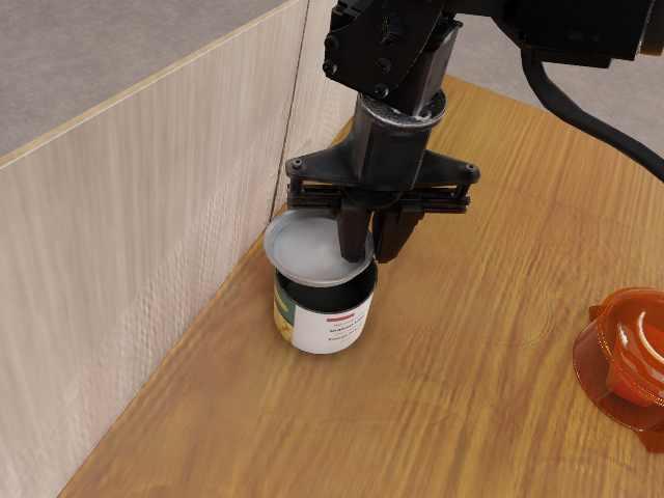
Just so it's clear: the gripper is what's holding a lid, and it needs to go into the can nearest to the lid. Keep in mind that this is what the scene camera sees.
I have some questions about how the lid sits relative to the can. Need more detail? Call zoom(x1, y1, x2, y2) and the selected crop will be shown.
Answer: zoom(190, 180, 430, 420)
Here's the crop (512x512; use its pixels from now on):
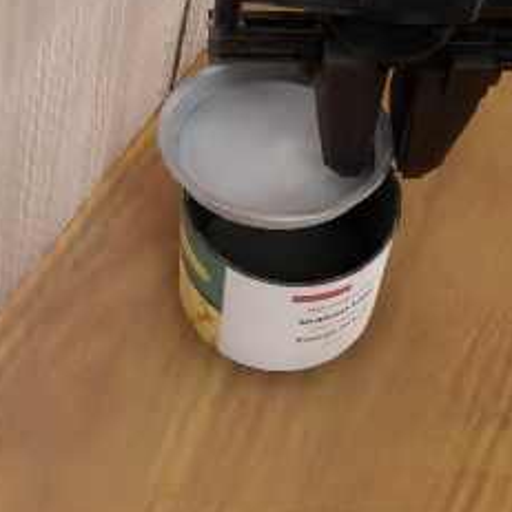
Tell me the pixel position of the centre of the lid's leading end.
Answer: (274, 151)
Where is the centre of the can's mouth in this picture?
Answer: (292, 191)
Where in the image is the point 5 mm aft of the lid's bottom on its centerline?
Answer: (275, 139)
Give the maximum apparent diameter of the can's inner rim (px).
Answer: 212 px
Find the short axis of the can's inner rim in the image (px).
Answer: 172 px
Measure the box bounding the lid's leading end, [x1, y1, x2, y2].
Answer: [170, 83, 378, 229]
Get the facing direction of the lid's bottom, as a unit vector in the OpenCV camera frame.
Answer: [-0.08, 0.71, 0.70]
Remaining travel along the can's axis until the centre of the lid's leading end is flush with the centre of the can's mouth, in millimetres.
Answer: 13.7 mm
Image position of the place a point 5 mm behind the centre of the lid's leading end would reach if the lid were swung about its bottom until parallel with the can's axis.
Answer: (276, 141)
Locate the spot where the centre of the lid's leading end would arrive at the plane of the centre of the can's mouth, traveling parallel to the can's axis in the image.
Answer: (271, 179)
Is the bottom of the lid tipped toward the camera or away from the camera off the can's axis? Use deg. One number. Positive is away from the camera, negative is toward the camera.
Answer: -8
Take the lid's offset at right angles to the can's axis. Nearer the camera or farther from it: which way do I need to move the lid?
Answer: Nearer the camera.
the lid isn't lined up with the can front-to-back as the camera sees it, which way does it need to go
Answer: forward, toward the camera
